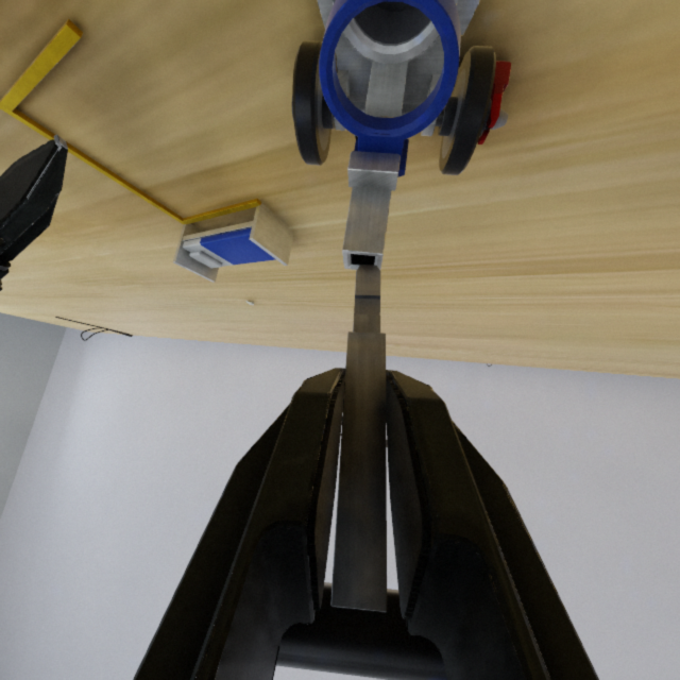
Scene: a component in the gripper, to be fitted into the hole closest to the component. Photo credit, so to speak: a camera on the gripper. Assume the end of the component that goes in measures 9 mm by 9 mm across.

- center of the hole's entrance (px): (362, 262)
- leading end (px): (368, 270)
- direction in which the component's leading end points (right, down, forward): [0.07, -0.89, 0.45]
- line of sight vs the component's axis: 49°
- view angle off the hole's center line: 63°
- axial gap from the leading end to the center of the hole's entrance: 3 mm
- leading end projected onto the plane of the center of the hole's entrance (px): (369, 263)
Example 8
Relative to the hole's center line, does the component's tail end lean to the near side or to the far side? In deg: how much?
near side, 15°
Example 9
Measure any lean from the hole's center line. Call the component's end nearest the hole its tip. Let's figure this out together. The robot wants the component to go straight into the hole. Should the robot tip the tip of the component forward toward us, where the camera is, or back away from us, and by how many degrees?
Forward toward us, 15 degrees.
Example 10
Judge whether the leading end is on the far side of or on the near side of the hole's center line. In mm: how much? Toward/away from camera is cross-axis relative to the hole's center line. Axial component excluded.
0 mm
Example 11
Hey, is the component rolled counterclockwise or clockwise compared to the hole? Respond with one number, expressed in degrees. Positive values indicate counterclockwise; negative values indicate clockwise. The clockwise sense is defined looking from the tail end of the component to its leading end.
0
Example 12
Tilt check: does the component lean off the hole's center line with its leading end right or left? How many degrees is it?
left, 5°
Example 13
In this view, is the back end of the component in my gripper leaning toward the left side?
No
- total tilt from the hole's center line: 16°
